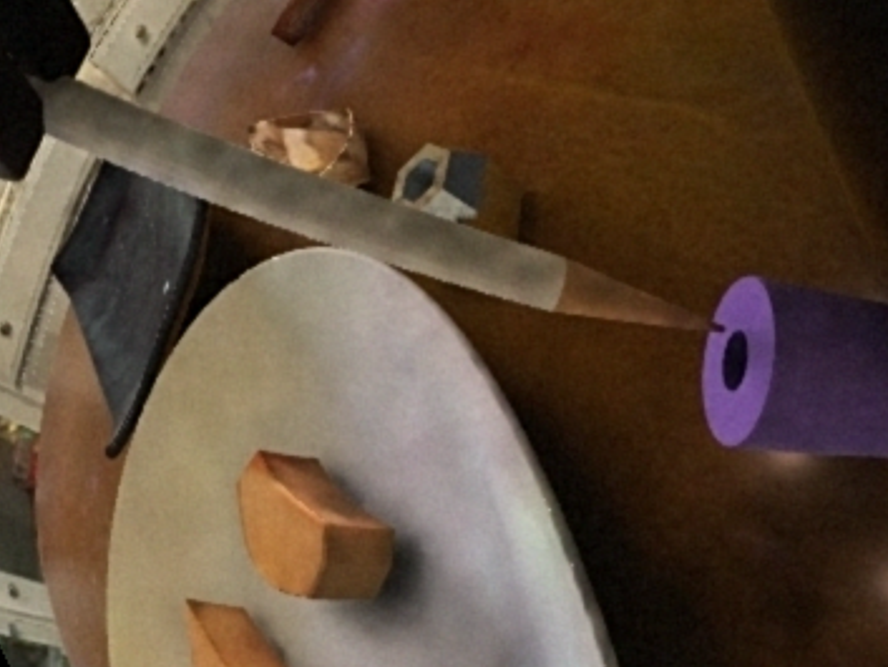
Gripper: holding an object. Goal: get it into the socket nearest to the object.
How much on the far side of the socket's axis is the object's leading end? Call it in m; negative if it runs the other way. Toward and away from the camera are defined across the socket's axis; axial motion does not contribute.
0.000
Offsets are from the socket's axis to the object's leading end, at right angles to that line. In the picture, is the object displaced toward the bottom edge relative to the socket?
No
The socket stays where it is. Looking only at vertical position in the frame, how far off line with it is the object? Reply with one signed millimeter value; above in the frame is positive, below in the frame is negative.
+3 mm
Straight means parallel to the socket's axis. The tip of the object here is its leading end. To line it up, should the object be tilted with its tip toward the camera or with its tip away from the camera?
Tilt it 6.8° with its tip toward the camera.
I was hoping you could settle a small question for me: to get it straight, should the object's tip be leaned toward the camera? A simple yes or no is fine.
Yes
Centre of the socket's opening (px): (734, 360)
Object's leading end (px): (723, 329)
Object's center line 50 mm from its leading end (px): (292, 197)
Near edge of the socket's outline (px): (747, 363)
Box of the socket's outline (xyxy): [722, 330, 748, 391]
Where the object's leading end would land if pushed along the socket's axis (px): (738, 332)
